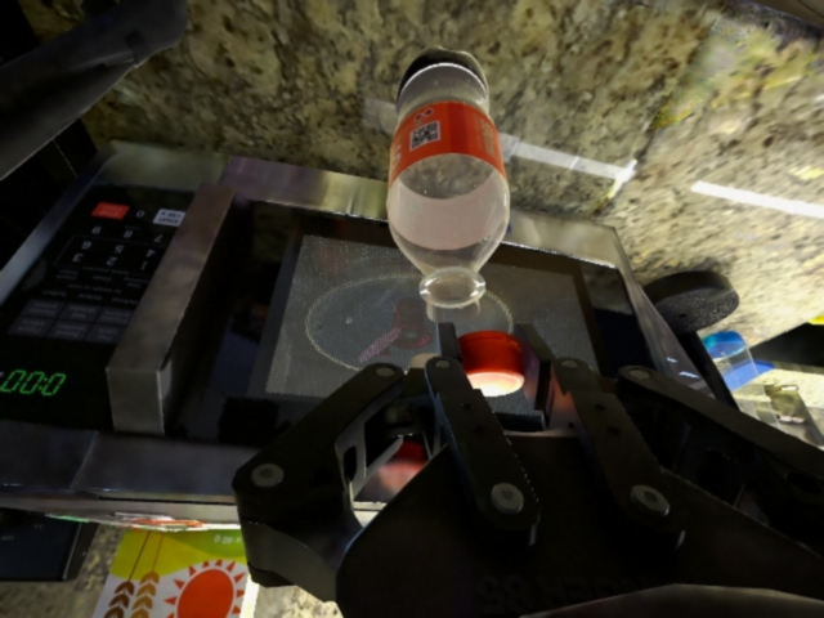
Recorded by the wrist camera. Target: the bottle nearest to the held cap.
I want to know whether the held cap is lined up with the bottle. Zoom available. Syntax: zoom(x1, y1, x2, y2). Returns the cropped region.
zoom(390, 180, 610, 400)
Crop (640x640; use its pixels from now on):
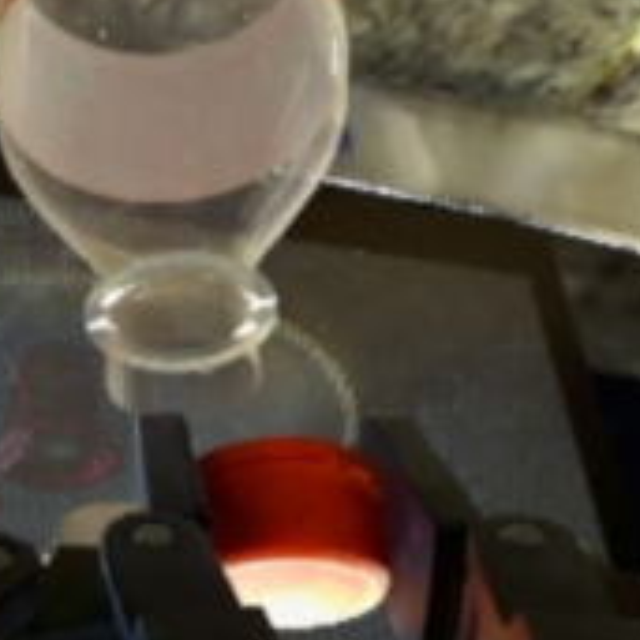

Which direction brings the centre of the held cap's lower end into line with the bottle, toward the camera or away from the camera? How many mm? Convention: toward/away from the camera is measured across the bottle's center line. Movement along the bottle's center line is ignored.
away, 5.8 mm

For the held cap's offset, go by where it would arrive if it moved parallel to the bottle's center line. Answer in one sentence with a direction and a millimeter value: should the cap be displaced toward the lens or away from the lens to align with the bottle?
It should be displaced 5.8 mm away from the lens.

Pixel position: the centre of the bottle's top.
[179, 320]

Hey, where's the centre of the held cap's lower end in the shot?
[275, 486]

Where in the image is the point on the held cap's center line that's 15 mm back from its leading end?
[283, 582]

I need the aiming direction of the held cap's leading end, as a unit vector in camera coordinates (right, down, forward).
[0.03, -0.84, 0.54]

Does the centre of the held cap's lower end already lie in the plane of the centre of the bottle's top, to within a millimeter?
no

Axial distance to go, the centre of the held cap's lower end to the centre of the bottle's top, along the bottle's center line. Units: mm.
35.9 mm

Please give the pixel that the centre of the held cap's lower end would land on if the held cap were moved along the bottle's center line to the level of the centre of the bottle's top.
[255, 293]

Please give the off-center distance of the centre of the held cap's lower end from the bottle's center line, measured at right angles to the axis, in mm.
14.2 mm
